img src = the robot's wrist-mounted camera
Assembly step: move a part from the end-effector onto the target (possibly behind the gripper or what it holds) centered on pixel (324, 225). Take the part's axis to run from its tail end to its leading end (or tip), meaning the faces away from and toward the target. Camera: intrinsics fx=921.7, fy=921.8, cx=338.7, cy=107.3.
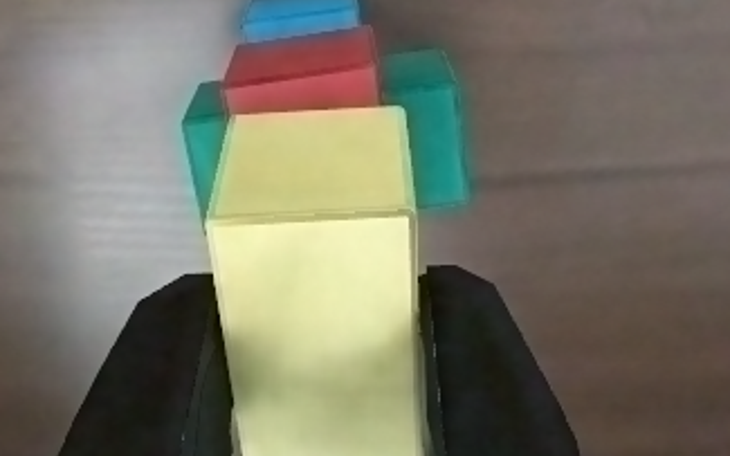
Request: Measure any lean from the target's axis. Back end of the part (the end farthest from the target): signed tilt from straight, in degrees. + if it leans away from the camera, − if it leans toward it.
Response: 11°
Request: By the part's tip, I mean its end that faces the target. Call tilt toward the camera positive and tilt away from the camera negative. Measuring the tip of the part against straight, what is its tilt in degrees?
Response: +11°
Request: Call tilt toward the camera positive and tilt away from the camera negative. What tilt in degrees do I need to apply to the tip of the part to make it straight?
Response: -11°
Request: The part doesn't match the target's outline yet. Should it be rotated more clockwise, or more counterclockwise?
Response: It should be rotated more counterclockwise.
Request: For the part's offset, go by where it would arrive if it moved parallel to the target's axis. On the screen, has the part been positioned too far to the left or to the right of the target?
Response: It has been positioned too far to the right.
